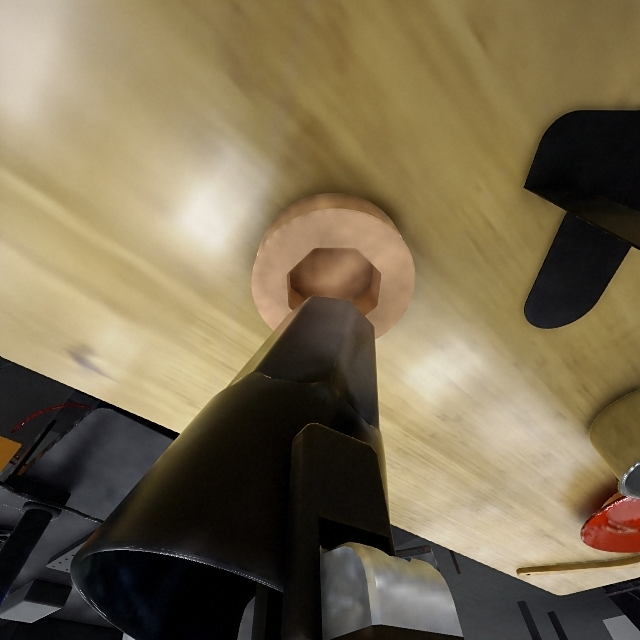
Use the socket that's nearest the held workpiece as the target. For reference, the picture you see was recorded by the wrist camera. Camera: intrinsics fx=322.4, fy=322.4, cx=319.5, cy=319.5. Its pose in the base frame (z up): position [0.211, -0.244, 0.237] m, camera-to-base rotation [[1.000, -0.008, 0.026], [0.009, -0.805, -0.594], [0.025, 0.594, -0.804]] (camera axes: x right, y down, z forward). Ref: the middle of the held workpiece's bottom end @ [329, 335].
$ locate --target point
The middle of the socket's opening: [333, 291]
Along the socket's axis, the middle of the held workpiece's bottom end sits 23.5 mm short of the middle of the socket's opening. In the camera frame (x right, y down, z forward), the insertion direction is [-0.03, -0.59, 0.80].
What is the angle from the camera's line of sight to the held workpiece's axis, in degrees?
34°

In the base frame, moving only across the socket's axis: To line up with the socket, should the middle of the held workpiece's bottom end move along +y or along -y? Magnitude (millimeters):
+y, 15 mm

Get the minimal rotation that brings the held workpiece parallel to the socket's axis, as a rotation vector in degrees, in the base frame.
[6, 13, 0]

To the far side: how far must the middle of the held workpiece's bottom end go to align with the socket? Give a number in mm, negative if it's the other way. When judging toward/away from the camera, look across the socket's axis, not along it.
-15

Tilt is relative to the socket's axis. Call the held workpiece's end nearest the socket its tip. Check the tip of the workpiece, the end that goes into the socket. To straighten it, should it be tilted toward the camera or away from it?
Toward the camera

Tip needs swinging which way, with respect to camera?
Toward the camera.

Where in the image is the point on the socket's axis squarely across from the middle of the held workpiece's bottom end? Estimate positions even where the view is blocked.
[336, 313]

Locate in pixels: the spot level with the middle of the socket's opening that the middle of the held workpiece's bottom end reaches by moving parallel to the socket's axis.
[327, 312]

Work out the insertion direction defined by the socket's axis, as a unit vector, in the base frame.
[0.00, 0.00, -1.00]

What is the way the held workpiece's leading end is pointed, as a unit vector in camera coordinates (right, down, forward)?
[0.20, -0.49, 0.85]

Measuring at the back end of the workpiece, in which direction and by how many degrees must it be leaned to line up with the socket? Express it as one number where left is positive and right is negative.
-13°
